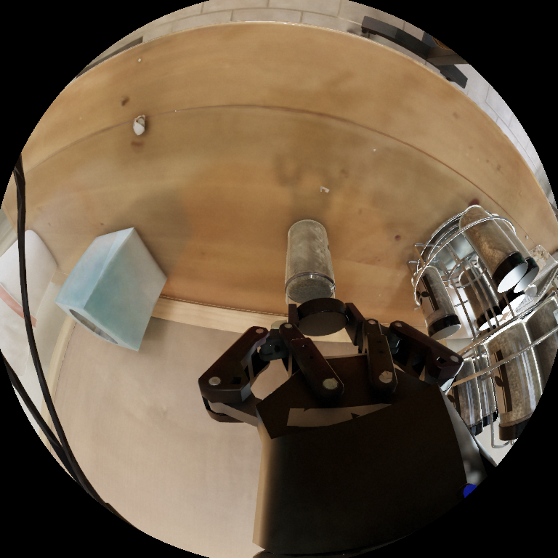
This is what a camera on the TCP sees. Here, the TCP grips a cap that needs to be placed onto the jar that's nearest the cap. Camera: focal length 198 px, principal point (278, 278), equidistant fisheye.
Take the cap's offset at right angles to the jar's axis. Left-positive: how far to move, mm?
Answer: 7.9 mm
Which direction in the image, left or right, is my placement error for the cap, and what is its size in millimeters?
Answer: Right, 7.9 mm
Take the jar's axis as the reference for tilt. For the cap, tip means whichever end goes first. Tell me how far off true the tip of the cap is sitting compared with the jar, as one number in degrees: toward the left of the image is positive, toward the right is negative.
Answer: 4°
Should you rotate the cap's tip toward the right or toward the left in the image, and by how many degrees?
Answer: Toward the right, 4°
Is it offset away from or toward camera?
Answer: Away
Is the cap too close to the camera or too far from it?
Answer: Too far
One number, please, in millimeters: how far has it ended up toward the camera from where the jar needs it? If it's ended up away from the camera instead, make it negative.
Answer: -12.8 mm
